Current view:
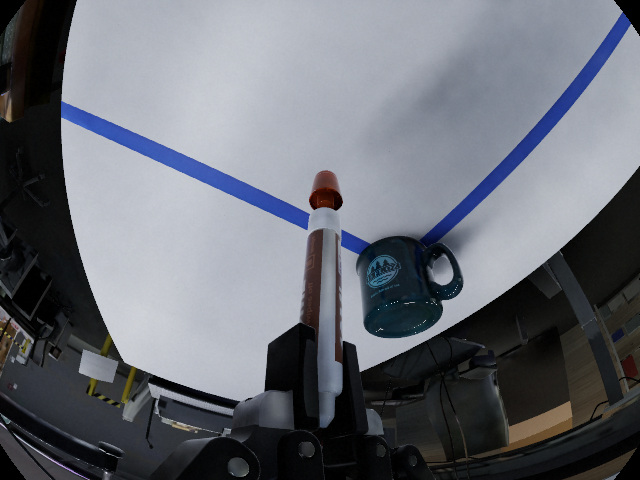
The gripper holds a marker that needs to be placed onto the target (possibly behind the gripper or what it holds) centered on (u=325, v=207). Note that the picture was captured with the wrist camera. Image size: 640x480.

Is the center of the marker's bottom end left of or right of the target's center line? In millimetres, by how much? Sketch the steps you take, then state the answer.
Leading end at [324, 219], target at [325, 207]
Gap along the axis ≈ 0.7 mm
Pushed straight on, it lands at [324, 218]
Its miss has a component of 0.3 px left
Scale that way ≈ 1.83 px/mm
Offset = 0.3 / 1.83 = 0.2 mm
So: 0.2 mm left
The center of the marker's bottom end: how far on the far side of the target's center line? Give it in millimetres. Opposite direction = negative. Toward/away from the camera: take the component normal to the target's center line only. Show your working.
Leading end at [324, 219], target at [325, 207]
Gap along the axis ≈ 0.7 mm
Pushed straight on, it lands at [324, 218]
Its miss has a component of 11.8 px away from the camera
Scale that way ≈ 1.44 px/mm
Offset = 11.8 / 1.44 = 8.2 mm
So: 8.2
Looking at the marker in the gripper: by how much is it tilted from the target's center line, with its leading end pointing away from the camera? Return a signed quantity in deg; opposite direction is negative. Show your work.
If it were straight, the marker would be seen about 39° from end-on
It's seen about 40° from end-on
Its rear end leans 40 - 39 = 1° away from the camera, so its leading end points toward the camera
So: -1
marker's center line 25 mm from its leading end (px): [323, 252]
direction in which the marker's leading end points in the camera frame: [0.04, -0.70, 0.71]
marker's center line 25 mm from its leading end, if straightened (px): [324, 252]
